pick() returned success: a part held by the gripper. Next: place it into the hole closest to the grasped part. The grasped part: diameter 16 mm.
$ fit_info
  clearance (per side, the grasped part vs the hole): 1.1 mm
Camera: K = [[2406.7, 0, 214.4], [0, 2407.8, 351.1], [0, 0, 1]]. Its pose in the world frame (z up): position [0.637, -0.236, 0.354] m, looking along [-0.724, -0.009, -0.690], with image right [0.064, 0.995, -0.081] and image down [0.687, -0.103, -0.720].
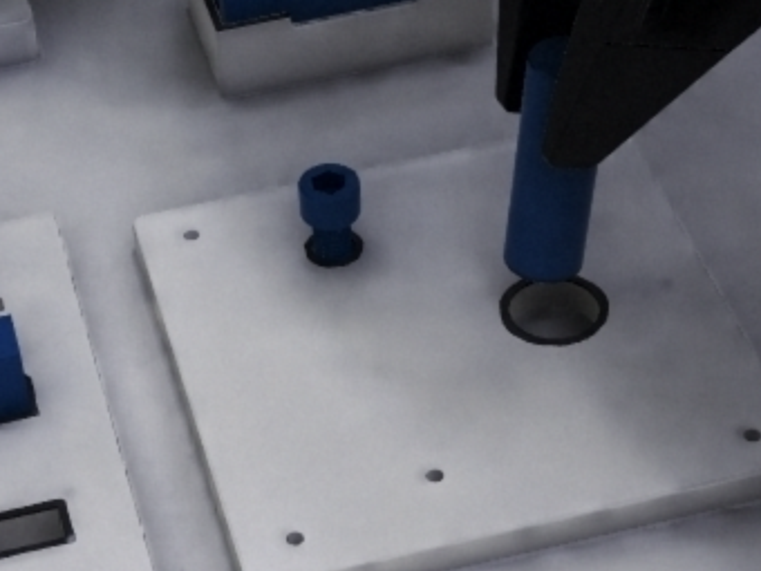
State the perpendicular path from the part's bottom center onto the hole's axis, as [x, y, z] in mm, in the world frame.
[3.4, 1.9, 0.0]
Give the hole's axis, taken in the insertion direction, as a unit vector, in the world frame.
[0.00, 0.00, -1.00]
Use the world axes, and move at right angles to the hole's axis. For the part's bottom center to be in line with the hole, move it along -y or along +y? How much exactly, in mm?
+y, 2 mm
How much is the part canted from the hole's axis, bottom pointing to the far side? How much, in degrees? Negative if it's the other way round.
-3
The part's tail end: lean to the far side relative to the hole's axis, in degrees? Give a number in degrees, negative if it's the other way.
3
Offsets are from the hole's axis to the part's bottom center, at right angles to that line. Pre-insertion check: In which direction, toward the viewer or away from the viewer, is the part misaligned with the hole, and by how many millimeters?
Away from the viewer, 3 mm
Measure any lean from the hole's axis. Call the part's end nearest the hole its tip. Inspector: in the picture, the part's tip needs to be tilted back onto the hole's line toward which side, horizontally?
Right
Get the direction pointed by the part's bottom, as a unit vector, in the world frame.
[0.04, -0.10, -0.99]
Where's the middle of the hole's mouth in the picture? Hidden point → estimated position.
(554, 308)
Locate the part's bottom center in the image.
(542, 260)
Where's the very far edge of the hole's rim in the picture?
(554, 277)
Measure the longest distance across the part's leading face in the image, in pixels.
80 px
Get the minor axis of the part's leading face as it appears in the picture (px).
49 px
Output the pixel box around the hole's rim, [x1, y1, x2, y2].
[508, 277, 599, 338]
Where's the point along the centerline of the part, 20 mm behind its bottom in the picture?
(553, 180)
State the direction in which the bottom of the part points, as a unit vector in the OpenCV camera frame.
[-0.02, 0.75, 0.66]
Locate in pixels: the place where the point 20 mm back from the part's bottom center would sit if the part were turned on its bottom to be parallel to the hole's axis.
(544, 183)
